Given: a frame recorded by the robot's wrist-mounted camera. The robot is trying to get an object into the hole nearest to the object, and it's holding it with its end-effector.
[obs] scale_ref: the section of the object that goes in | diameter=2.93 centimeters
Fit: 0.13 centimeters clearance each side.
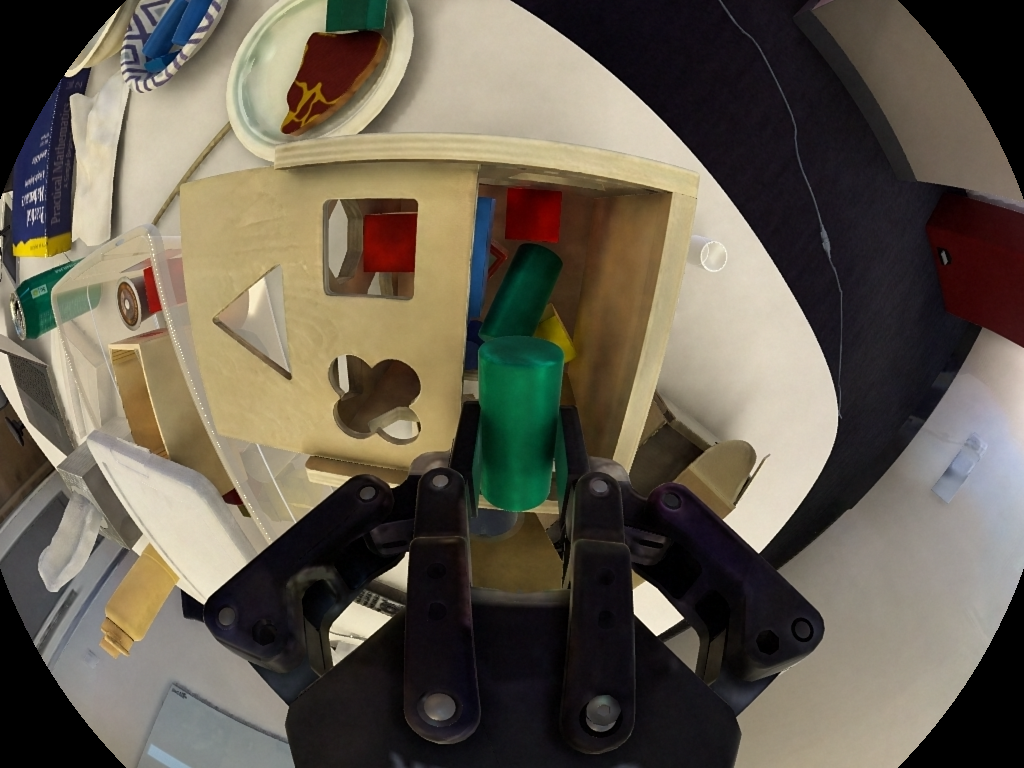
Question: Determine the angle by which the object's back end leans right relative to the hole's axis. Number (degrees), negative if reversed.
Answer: -5
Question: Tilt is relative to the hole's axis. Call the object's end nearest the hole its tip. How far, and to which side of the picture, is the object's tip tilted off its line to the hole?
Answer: 5° to the right
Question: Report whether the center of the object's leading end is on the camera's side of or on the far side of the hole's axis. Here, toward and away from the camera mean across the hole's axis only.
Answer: camera's side
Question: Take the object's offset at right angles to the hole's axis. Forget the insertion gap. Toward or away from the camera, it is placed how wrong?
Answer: Too much toward the camera
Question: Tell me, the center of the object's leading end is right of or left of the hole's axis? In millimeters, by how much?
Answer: 11 mm right
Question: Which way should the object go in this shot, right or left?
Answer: It should go left.
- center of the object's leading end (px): (515, 487)
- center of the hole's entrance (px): (486, 512)
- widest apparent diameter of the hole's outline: 63 px
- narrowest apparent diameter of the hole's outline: 45 px
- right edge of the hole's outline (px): (518, 516)
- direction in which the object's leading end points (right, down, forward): [-0.03, 0.90, 0.44]
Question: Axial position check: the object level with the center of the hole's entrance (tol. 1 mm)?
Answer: no
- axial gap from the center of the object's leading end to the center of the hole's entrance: 33 mm
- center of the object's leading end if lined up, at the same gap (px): (491, 461)
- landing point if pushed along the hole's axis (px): (507, 538)
